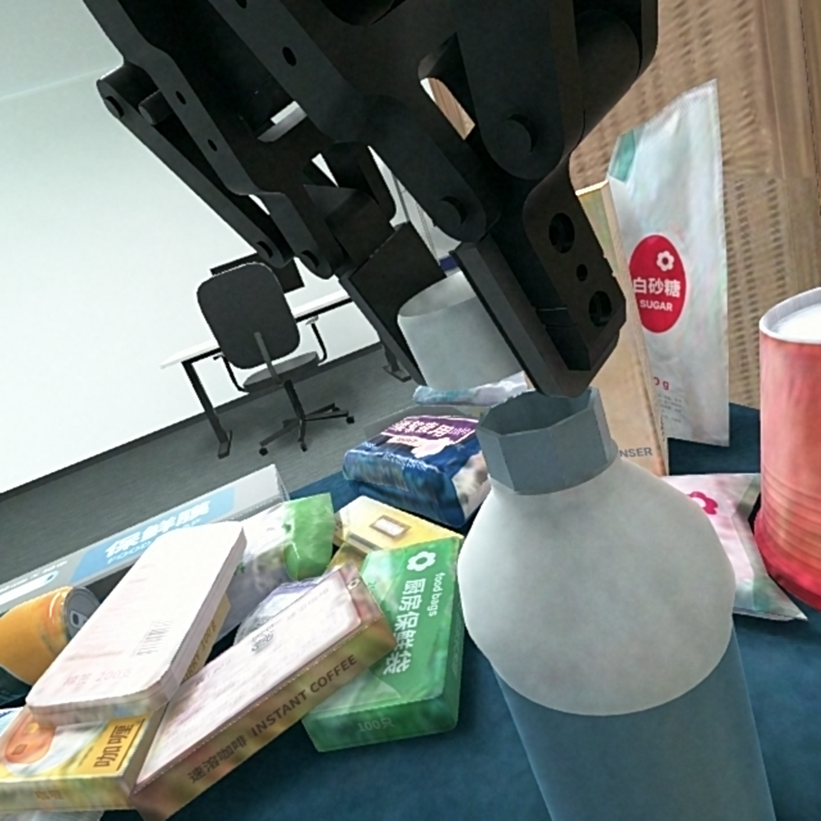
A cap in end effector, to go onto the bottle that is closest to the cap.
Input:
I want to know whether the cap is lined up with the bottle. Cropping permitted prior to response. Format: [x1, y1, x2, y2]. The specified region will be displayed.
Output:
[360, 240, 650, 530]
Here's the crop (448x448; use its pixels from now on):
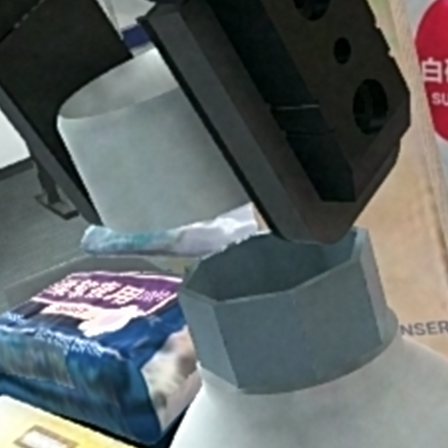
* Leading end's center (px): (212, 171)
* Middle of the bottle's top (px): (269, 259)
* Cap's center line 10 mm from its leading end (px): (188, 110)
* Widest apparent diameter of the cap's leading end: 248 px
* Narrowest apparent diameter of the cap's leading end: 77 px
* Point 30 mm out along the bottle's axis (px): (214, 73)
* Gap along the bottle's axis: 16.4 mm
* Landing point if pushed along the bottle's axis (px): (242, 270)

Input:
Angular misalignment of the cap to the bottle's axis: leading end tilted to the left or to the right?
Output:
Right

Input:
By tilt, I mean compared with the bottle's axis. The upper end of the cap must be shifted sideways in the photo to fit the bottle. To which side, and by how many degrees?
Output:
Right, 4°

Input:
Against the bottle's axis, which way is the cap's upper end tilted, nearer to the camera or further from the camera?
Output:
Nearer

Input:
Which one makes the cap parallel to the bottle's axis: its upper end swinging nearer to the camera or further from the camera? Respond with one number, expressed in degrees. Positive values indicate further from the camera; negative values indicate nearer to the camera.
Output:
5

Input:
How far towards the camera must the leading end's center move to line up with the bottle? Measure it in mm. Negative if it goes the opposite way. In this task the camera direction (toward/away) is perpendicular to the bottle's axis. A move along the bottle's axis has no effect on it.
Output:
-1.2
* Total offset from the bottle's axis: 4.6 mm
